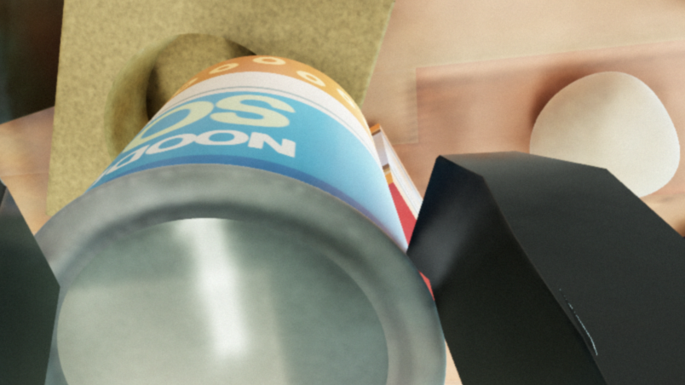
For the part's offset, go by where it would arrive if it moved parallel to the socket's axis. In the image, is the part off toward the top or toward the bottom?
Bottom
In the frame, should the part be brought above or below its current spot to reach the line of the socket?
Above
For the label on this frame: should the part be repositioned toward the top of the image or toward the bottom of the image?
Top
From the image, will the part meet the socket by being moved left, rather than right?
Yes
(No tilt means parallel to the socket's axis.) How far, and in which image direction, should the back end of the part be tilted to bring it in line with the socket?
4° to the left
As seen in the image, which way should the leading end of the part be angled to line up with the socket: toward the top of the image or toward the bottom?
bottom
